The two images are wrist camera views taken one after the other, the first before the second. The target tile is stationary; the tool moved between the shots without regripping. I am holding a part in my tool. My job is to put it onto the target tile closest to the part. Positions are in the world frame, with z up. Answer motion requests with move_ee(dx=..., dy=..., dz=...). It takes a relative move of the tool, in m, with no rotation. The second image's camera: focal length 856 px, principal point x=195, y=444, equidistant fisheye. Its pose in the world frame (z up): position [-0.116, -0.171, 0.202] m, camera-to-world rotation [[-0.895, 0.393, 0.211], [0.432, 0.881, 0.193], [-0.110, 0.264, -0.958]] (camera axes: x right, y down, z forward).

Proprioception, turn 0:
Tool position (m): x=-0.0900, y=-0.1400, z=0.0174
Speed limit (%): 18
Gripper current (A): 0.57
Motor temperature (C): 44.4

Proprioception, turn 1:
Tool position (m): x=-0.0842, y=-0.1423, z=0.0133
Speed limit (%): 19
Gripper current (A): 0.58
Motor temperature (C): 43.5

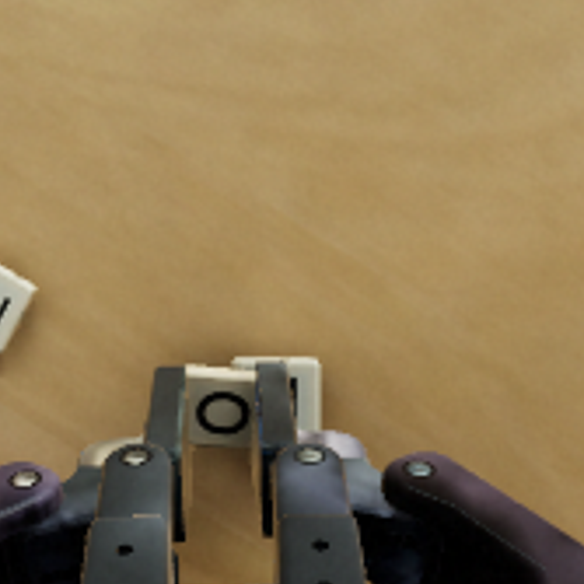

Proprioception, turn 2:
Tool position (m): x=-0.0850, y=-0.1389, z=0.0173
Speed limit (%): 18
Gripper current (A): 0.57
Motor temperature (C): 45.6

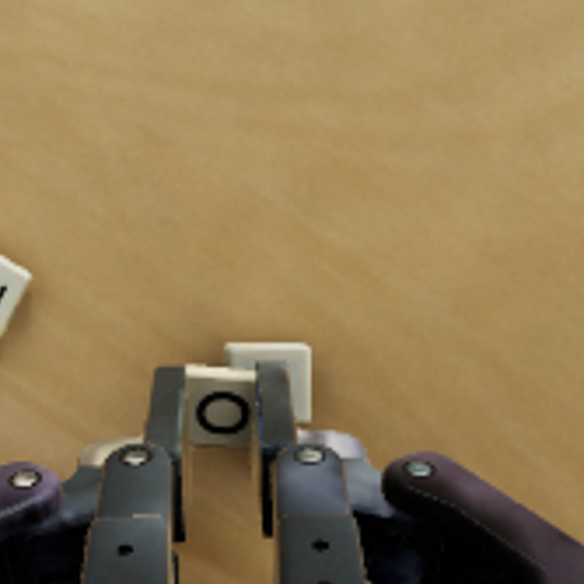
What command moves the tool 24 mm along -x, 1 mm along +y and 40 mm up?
move_ee(dx=-0.0240, dy=0.0010, dz=0.0400)

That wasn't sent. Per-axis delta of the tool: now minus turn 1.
x=-0.0008, y=0.0034, z=0.0040

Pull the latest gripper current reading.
0.57 A
